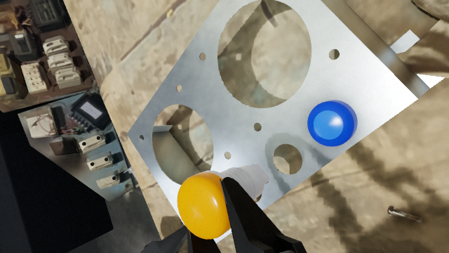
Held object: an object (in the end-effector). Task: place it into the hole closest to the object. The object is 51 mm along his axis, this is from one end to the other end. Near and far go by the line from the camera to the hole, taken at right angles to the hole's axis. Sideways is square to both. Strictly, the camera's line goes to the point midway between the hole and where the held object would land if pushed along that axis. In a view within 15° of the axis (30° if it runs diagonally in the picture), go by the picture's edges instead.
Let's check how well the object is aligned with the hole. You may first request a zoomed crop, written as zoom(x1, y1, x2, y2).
zoom(190, 90, 340, 240)
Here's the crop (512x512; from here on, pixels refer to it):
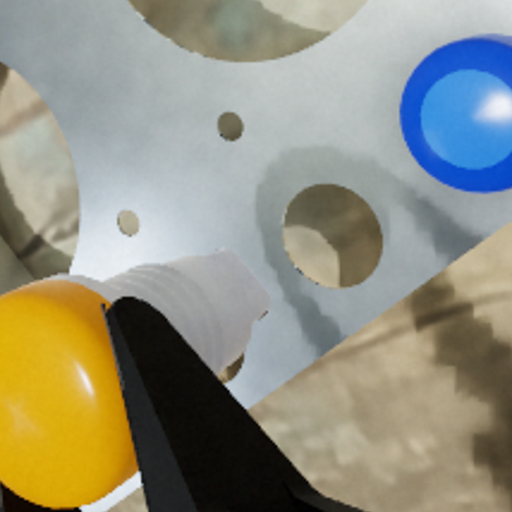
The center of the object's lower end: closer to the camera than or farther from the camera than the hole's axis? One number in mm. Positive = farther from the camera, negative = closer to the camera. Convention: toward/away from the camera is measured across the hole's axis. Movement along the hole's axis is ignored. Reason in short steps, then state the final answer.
Leading end at (229, 295), hole at (330, 236)
Gap along the axis ≈ 49.5 mm
Pushed straight in, it lands at (349, 223)
Its miss has a component of 22.7 px closer to the camera
Scale that way ≈ 4.54 px/mm
Offset = 22.7 / 4.54 = 5.0 mm
Answer: -5.0
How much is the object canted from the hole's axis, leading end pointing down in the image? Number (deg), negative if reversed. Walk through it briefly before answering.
Leading end at (229, 295)
50 mm back along its center line: (22, 410)
If it were straight, that would be at (28, 417)
The difference has a component of 8.9 px up in the image
At about 8.58 px/mm, that's 8.9 / 8.58 = 1.0 mm
Its rear end leans asin(1.0 / 50) = 1° that way, so its leading end points down in the image
Answer: 1
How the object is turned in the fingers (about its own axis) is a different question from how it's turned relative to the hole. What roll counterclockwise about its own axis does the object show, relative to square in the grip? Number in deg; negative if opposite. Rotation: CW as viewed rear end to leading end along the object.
-1
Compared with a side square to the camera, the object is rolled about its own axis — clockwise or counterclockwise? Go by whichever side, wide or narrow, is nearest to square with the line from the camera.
Counterclockwise
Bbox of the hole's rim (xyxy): [281, 183, 382, 288]
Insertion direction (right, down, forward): [0.57, -0.15, 0.81]
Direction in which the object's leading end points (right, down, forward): [0.58, -0.14, 0.80]
